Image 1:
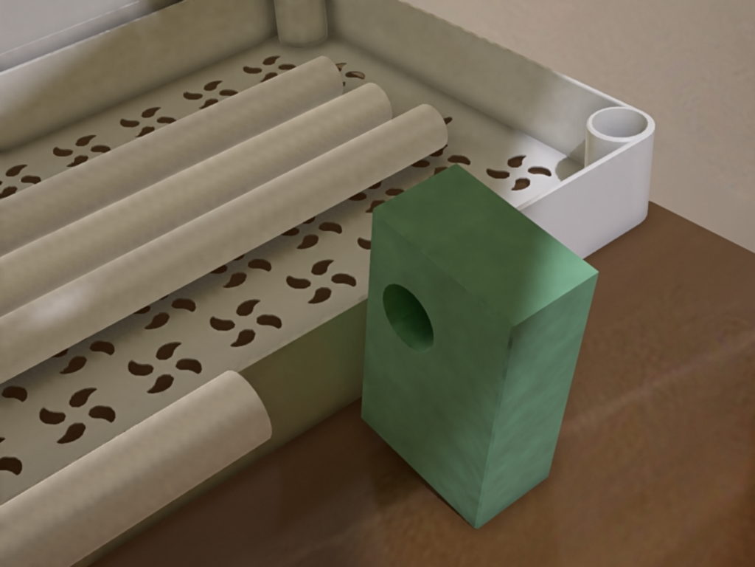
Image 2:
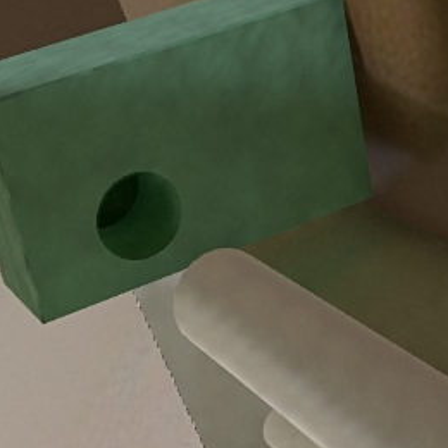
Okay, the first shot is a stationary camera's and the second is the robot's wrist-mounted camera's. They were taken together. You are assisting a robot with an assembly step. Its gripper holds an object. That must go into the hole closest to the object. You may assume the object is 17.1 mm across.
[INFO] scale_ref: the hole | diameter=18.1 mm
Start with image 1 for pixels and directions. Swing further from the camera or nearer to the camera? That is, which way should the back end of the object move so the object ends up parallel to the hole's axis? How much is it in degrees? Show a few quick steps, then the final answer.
Leading end at x=247, y=405
50 mm back along its center line: x=41, y=532
If it were straight, that would be at x=39, y=530
The difference has a component of 0.2 px further from the camera
At about 0.9 px/mm, that's 0.2 / 0.9 = 0.2 mm
Its back end leans asin(0.2 / 50) = 0° that way
Answer: 0°

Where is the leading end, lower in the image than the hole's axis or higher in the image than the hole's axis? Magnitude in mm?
higher, 1.9 mm

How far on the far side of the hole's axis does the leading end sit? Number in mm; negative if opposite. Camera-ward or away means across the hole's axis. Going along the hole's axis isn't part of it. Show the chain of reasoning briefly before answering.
Image 1: leading end at x=247, y=405, hole at x=407, y=318
Image 2: leading end at x=220, y=297, hole at x=139, y=216
Let g be the gap along the axis, d the offset away from image 1's camera, and s the offset downward in image 1
s ≈ -1.9 mm
In image 1 it looks 39.1 mm out along the axis: 0.88 g + 0.48 d = 39.1
In image 2 it looks 18.5 mm out along the axis: 0.47 g + 0.84 d - 0.28 s = 18.5
Solving: g = 47.2 mm, d = -5.0 mm
Answer: -5.0

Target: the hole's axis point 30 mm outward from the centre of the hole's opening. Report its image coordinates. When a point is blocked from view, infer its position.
x=307, y=379

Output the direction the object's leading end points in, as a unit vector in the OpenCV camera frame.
[0.76, -0.45, 0.47]

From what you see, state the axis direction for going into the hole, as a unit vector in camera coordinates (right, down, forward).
[0.76, -0.44, 0.47]

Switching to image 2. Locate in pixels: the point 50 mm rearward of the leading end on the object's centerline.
x=389, y=416

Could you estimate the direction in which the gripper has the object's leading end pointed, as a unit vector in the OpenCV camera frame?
[-0.46, -0.29, 0.84]

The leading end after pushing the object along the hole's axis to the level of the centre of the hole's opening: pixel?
x=114, y=219

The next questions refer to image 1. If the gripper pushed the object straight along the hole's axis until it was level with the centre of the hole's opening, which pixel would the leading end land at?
x=412, y=306
